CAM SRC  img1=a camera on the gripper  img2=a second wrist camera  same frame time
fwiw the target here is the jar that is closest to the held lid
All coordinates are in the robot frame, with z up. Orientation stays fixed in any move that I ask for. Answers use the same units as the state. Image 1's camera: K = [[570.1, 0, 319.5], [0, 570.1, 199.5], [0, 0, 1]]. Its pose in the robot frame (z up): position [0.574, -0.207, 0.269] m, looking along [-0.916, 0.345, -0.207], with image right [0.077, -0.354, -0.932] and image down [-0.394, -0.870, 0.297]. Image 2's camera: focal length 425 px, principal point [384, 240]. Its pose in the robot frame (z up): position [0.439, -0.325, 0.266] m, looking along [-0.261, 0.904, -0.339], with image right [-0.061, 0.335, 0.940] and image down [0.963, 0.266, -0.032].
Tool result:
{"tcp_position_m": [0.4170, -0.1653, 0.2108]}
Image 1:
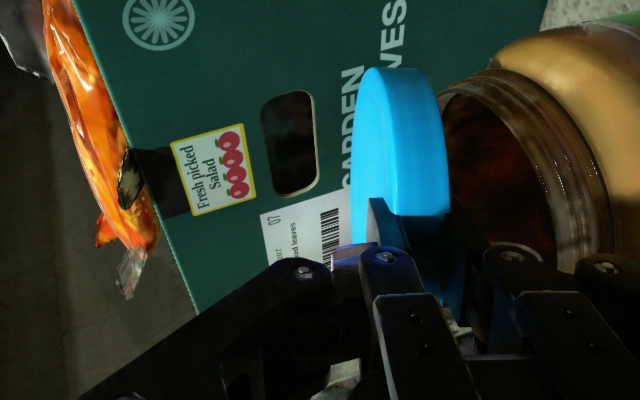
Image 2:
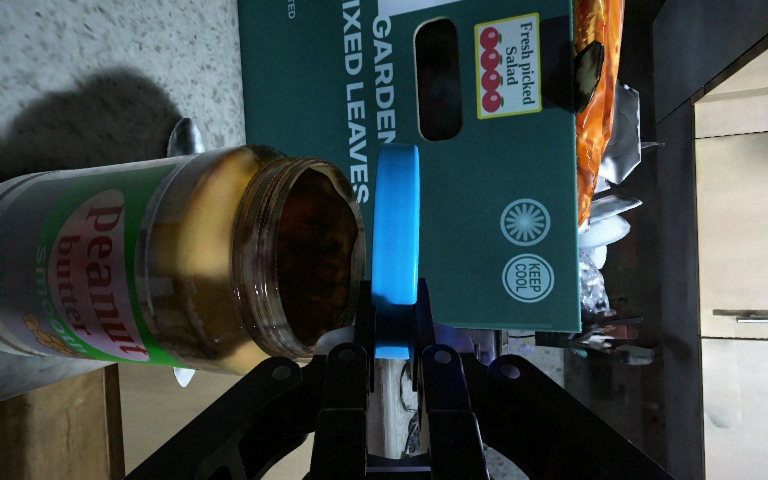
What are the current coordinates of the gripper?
[0.4170, -0.1653, 0.2108]

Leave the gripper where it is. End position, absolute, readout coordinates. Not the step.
[0.4170, -0.1653, 0.2108]
